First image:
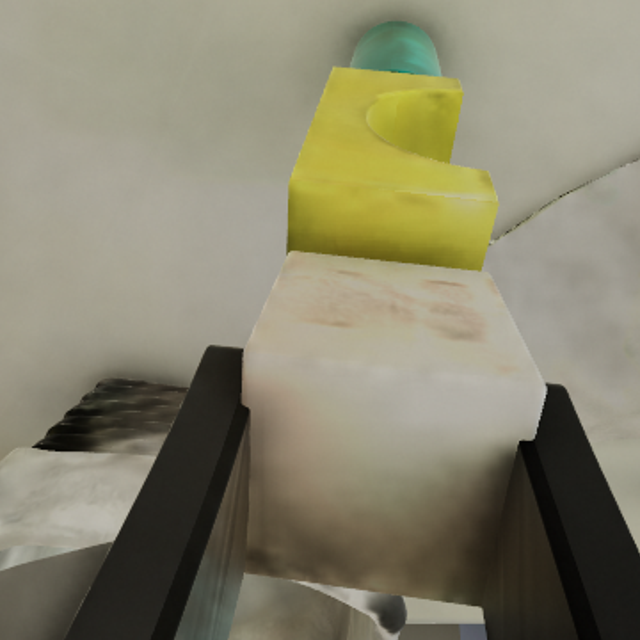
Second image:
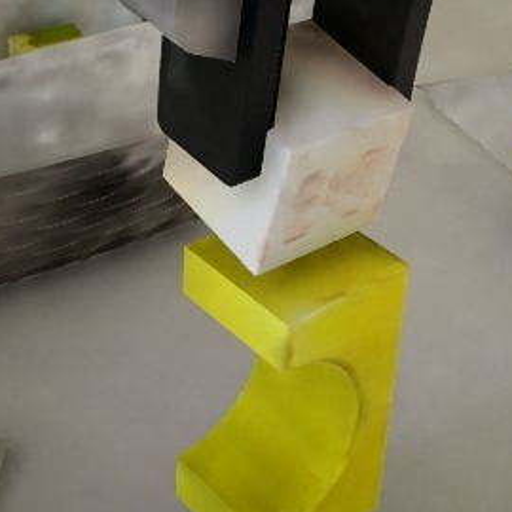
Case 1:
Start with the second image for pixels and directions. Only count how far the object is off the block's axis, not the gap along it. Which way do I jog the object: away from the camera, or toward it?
toward
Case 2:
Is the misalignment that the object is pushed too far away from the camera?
Yes
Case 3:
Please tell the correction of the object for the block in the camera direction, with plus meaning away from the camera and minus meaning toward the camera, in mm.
-6 mm
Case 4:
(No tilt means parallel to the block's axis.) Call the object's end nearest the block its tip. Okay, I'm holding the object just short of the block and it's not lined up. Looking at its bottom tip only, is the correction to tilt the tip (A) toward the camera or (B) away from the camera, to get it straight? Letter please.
A
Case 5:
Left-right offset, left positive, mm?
6 mm
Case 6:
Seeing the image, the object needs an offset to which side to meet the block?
The right
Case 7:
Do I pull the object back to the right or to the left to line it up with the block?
right
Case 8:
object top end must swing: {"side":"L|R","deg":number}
{"side":"L","deg":9}
